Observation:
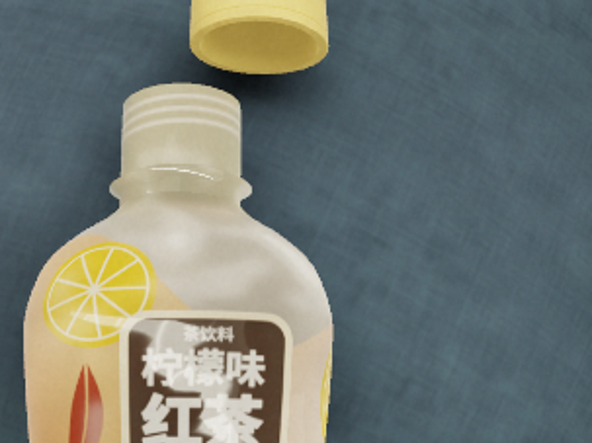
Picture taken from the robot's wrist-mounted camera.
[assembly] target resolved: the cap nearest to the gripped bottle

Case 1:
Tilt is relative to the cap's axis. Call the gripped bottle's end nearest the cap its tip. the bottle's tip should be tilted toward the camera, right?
yes

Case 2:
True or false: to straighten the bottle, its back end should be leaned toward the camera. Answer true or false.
false

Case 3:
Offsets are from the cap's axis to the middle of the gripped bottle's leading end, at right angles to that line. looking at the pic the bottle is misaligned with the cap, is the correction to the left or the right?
to the right

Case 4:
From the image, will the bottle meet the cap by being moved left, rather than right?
No

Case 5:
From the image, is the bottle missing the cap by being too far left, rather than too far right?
Yes
